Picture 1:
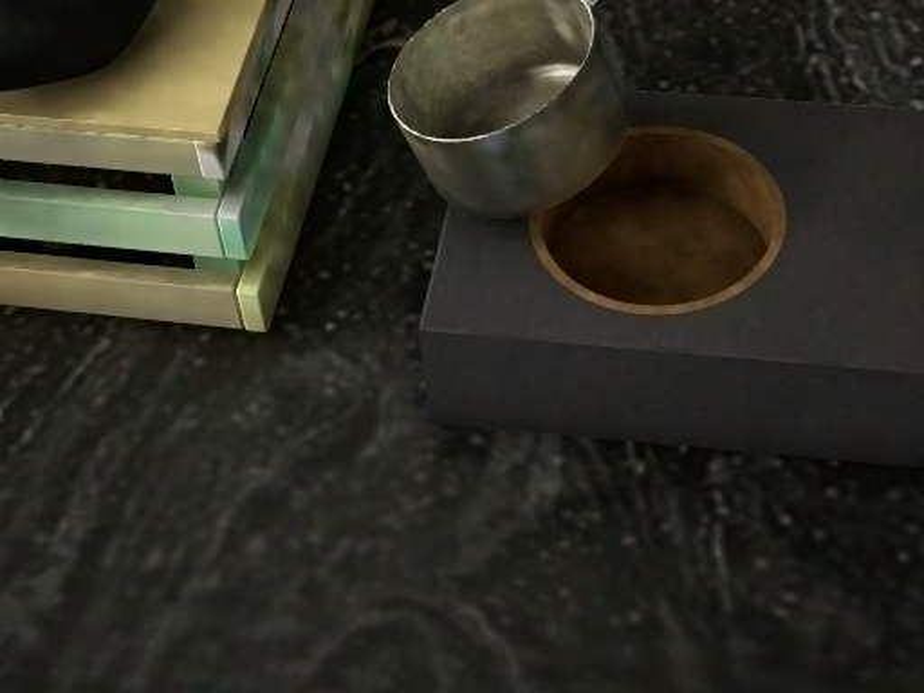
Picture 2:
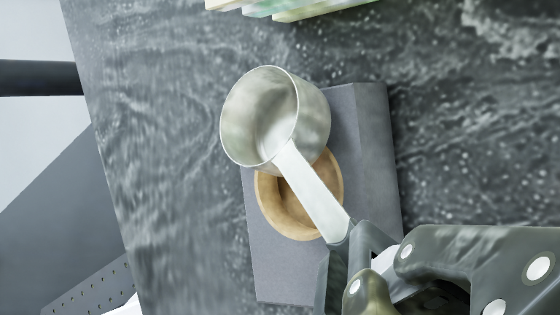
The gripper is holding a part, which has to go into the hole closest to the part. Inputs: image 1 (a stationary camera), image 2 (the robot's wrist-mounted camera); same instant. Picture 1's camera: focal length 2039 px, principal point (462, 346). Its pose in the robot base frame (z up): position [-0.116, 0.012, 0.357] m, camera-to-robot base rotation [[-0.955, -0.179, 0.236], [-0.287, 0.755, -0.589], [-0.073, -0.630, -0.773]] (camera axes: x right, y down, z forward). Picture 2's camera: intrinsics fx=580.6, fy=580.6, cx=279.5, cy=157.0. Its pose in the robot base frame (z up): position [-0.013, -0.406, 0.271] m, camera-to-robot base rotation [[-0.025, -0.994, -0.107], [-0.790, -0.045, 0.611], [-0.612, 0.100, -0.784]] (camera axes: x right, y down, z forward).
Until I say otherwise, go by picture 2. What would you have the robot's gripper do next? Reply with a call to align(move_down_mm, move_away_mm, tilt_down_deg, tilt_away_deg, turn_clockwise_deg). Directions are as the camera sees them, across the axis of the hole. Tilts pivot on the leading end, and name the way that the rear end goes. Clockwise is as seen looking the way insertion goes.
align(24.5, 10.3, 18, 0, 0)
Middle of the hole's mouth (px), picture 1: (656, 216)
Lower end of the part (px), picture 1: (534, 144)
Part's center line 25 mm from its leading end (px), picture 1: (486, 54)
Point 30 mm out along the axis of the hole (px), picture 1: (656, 105)
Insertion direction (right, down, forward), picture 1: [0.07, 0.63, 0.77]
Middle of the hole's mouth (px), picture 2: (296, 186)
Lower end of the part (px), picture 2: (293, 130)
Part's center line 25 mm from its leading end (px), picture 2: (255, 114)
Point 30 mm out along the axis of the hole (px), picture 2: (253, 196)
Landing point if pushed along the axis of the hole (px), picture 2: (305, 128)
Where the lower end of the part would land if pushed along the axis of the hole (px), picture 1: (536, 175)

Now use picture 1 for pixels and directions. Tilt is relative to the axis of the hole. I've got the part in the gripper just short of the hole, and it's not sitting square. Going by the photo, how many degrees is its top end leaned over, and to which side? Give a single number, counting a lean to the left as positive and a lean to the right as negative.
18°

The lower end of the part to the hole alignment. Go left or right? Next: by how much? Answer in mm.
Right, 23.5 mm

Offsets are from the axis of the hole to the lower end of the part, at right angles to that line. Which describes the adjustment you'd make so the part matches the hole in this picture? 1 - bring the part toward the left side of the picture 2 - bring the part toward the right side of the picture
2
